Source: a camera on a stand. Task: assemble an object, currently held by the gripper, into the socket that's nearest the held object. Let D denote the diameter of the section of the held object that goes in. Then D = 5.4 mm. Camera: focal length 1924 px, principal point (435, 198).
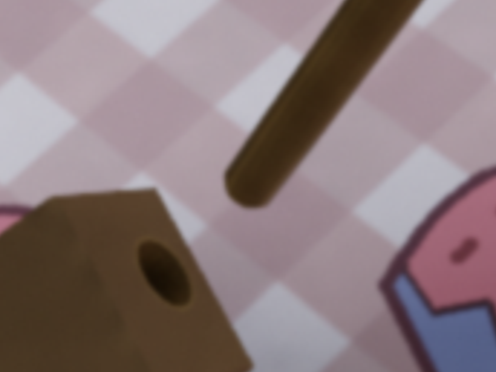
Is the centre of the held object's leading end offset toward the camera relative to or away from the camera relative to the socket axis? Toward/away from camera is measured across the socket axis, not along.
toward

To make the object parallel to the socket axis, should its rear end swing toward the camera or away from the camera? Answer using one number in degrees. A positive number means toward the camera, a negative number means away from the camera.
-9

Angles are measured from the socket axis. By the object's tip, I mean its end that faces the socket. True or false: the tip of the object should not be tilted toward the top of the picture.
False

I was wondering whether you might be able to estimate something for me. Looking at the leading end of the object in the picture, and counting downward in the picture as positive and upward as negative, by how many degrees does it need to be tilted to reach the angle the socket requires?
-16°

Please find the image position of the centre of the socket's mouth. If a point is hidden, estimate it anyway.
(164, 273)

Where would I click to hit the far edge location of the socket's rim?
(180, 262)

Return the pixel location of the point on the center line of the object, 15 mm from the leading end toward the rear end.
(326, 78)

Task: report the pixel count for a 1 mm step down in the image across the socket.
10.2

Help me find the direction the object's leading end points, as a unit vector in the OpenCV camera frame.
[-0.54, 0.68, 0.50]

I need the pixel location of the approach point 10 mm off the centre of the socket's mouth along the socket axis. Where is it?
(240, 220)

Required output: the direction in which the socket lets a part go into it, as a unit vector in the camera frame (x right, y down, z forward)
[-0.78, 0.52, 0.36]

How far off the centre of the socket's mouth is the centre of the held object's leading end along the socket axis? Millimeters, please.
15.1 mm

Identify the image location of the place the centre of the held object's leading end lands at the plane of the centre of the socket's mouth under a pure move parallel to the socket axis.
(124, 277)

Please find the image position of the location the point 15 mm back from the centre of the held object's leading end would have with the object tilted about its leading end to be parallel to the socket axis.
(367, 106)
